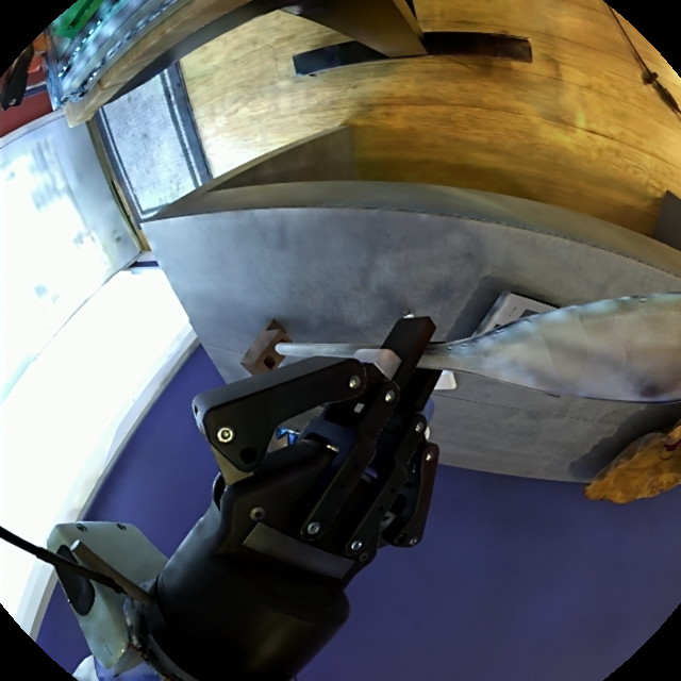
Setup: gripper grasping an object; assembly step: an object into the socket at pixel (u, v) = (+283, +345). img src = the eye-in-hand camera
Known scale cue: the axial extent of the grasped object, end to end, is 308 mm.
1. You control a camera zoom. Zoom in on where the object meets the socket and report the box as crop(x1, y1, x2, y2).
crop(220, 270, 330, 380)
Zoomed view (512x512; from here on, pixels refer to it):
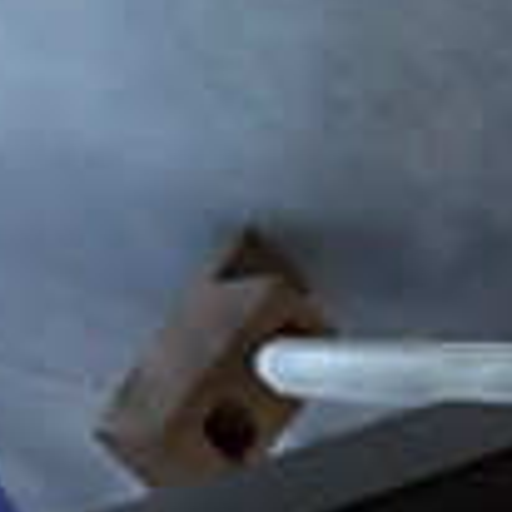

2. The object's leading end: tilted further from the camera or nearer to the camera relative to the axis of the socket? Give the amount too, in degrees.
8° further

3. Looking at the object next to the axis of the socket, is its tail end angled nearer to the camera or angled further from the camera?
nearer

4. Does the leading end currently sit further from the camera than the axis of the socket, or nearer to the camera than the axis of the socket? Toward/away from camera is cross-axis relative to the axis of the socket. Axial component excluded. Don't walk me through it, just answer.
nearer
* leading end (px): (280, 366)
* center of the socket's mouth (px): (293, 349)
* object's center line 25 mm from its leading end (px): (332, 367)
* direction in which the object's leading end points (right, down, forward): [-0.57, 0.02, 0.82]
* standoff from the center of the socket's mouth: 21.8 mm
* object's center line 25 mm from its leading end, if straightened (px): (348, 365)
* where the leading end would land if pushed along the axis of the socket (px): (229, 368)
